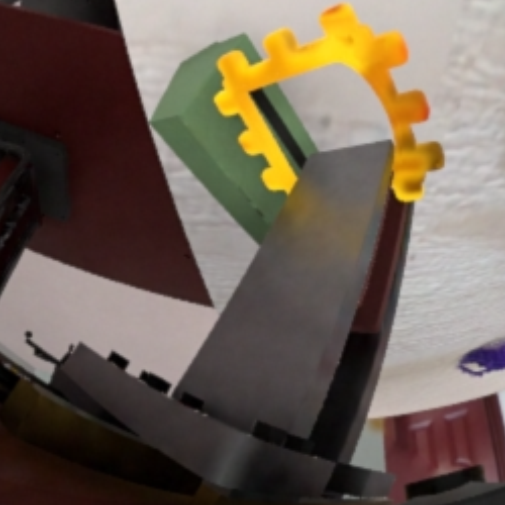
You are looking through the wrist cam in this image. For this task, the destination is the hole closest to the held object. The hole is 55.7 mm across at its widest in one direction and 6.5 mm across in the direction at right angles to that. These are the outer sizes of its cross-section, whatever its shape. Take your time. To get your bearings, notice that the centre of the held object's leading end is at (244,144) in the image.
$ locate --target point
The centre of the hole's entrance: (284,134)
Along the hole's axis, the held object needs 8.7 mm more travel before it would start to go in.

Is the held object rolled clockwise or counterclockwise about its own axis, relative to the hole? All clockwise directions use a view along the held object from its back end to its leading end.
clockwise

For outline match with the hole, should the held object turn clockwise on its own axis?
no

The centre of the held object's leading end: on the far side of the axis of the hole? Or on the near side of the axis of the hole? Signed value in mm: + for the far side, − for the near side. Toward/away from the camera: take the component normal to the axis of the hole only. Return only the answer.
-34.0

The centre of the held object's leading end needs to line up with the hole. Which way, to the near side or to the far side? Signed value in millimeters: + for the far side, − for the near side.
34.0

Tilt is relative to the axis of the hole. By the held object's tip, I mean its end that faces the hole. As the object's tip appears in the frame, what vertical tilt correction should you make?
Tip tilted up

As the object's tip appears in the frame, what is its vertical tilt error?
Tip tilted down

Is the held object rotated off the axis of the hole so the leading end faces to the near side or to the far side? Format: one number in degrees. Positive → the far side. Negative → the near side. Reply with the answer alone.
0

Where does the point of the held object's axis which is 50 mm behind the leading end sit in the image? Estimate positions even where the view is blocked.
(410,106)

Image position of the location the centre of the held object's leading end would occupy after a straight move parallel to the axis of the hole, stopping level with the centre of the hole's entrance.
(223,147)

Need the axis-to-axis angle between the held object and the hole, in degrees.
4°
